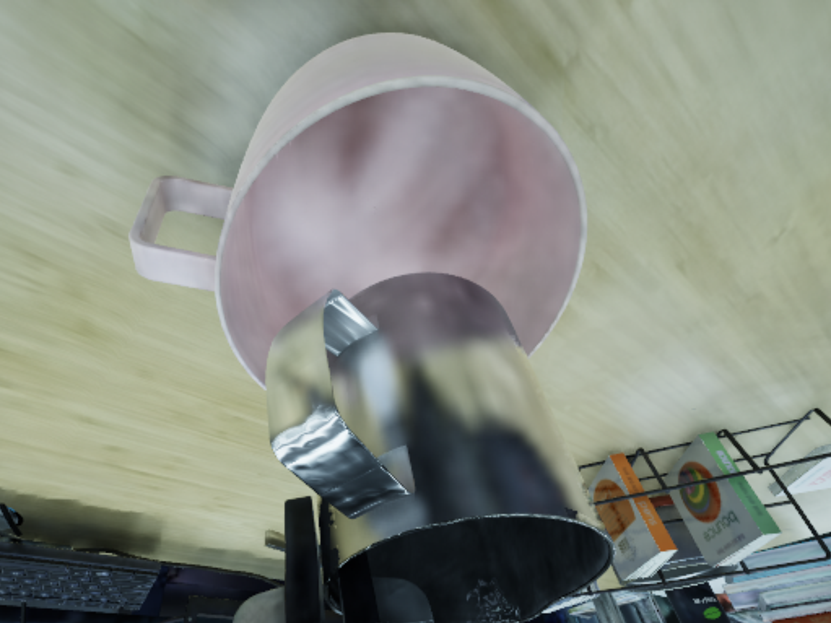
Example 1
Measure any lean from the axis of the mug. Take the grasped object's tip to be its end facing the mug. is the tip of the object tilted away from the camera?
yes

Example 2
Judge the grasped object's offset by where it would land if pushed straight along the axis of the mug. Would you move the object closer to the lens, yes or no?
Yes
